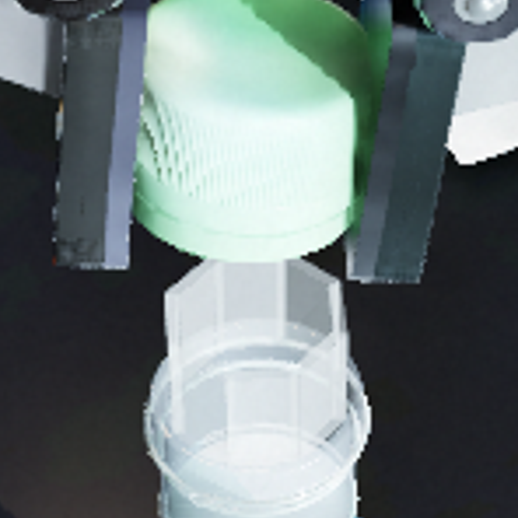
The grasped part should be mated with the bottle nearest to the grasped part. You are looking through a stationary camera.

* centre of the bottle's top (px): (256, 313)
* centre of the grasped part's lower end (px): (241, 187)
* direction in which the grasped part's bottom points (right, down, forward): [-0.21, 0.78, 0.60]
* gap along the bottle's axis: 18.1 mm
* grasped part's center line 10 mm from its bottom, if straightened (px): (240, 118)
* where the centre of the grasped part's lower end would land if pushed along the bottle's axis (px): (244, 303)
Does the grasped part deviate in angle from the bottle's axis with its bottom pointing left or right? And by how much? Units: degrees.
5° left
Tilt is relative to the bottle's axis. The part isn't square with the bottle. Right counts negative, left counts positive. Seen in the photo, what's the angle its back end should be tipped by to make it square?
5°
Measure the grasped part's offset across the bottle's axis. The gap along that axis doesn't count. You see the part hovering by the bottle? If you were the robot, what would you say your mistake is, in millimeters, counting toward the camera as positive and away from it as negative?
-1.6 mm
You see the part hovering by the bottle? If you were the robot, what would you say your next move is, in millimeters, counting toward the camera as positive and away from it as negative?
+1.6 mm
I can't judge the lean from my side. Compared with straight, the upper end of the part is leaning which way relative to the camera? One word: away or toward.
away
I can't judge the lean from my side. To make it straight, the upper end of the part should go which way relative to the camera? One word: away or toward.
toward
